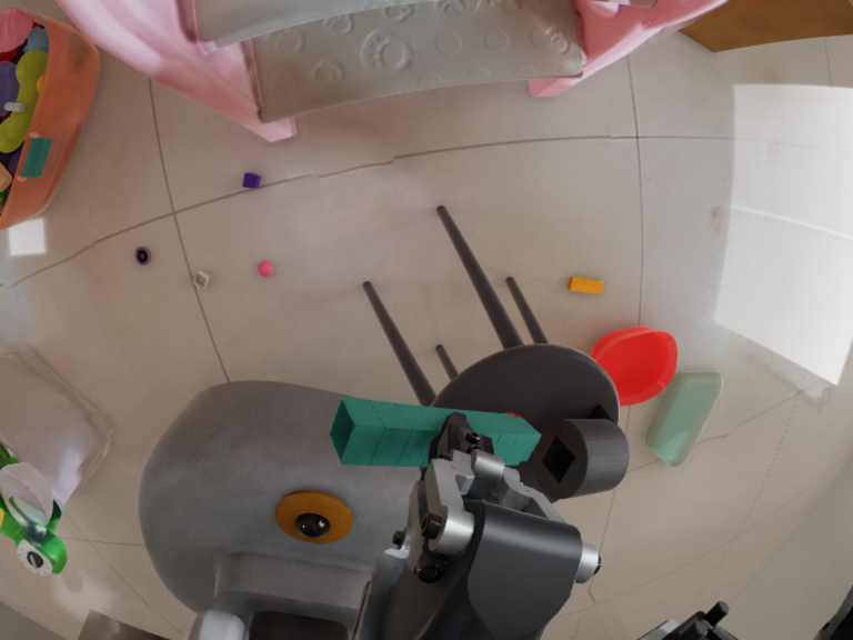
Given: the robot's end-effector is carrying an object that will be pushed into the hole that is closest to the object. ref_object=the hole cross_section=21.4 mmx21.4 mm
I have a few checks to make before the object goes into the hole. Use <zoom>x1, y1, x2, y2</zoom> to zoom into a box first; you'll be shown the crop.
<zoom>460, 360, 600, 500</zoom>
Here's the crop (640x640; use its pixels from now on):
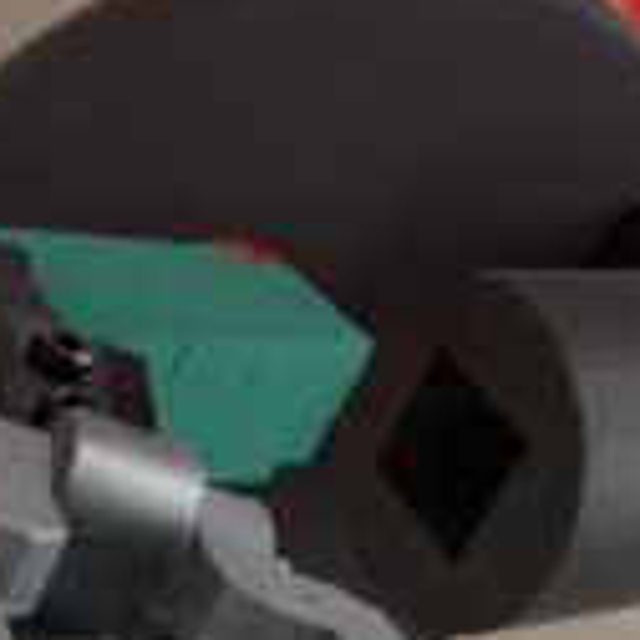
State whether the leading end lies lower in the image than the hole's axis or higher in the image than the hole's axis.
Higher
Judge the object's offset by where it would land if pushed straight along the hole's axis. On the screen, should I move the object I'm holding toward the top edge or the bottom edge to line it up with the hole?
bottom
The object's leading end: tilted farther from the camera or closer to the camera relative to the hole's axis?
Farther
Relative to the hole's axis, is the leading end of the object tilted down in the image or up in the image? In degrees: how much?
1 degree down
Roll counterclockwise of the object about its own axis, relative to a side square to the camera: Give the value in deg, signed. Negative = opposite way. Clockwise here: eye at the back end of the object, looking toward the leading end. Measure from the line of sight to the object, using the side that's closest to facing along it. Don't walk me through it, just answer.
-35
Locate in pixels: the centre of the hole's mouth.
[447, 455]
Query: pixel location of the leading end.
[297, 363]
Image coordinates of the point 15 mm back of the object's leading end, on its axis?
[214, 362]
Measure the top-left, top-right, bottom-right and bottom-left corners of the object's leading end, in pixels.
[286, 261], [377, 344], [307, 466], [223, 379]
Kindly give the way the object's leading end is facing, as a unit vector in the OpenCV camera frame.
[0.82, 0.21, 0.53]
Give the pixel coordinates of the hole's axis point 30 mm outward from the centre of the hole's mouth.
[272, 467]
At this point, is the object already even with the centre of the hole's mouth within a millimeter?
No
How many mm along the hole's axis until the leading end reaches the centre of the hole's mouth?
26.0 mm
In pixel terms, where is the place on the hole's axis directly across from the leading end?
[297, 465]
